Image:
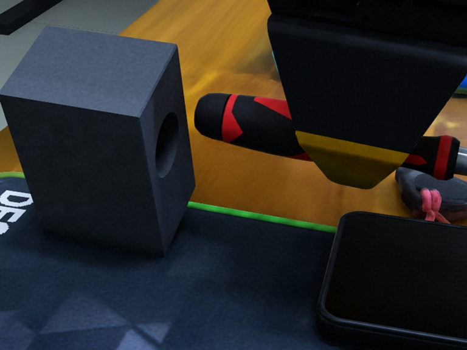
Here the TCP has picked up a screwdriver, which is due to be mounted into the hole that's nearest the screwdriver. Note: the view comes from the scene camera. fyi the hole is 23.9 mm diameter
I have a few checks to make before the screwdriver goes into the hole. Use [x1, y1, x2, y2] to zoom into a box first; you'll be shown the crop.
[120, 0, 340, 220]
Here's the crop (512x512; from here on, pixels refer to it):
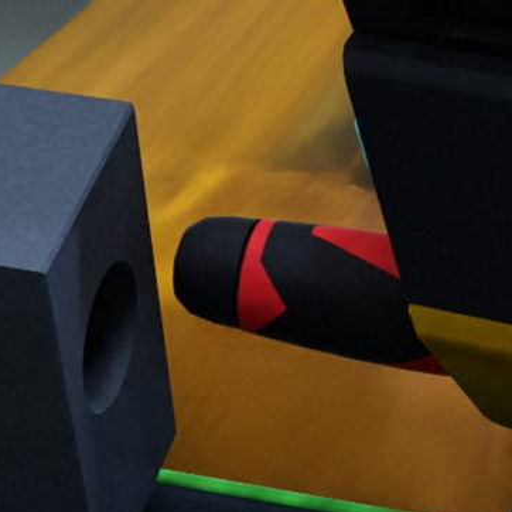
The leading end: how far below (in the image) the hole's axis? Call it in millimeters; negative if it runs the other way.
-13.4
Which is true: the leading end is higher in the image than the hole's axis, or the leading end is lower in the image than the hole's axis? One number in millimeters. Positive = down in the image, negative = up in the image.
-13.4
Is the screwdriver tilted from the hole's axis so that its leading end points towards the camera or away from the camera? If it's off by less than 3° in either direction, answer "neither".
neither
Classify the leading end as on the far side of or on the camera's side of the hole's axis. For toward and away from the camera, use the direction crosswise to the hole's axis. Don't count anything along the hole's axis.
far side
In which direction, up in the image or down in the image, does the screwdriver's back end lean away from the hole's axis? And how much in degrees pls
down, 1°
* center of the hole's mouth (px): (110, 336)
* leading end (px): (177, 261)
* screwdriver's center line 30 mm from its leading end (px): (360, 295)
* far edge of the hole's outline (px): (134, 339)
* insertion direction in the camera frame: [-0.96, -0.17, 0.24]
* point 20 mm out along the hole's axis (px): (234, 358)
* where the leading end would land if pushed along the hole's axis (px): (146, 256)
